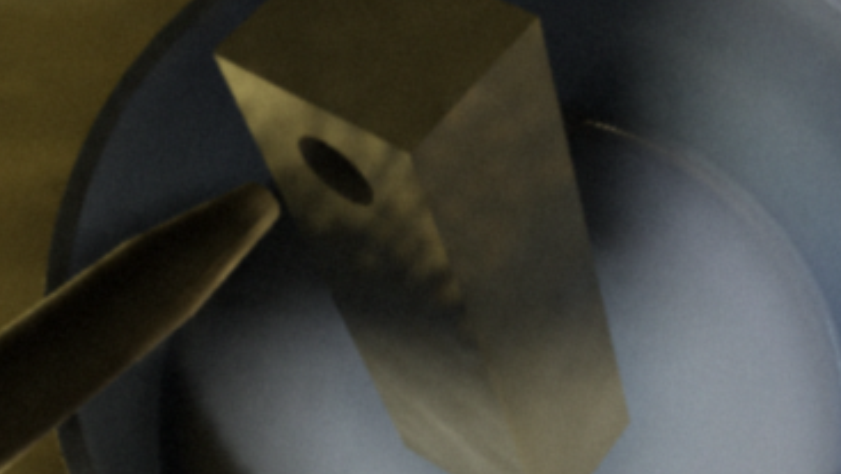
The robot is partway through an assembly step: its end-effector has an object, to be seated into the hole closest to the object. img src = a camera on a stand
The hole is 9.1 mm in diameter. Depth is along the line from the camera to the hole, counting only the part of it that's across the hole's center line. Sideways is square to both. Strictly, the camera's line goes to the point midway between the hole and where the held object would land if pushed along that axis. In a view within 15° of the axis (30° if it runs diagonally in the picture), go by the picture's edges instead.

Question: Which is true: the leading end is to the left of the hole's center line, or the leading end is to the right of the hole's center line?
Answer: left
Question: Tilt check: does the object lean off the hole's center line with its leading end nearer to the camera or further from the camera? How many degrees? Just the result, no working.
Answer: further, 5°
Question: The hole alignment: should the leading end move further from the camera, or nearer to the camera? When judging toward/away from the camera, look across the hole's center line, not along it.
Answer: further
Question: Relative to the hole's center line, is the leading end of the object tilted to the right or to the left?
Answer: right
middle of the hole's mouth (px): [335, 171]
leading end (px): [265, 198]
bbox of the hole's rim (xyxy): [297, 136, 373, 205]
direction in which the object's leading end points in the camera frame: [0.59, -0.56, 0.58]
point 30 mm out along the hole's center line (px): [101, 413]
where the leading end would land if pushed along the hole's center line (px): [318, 144]
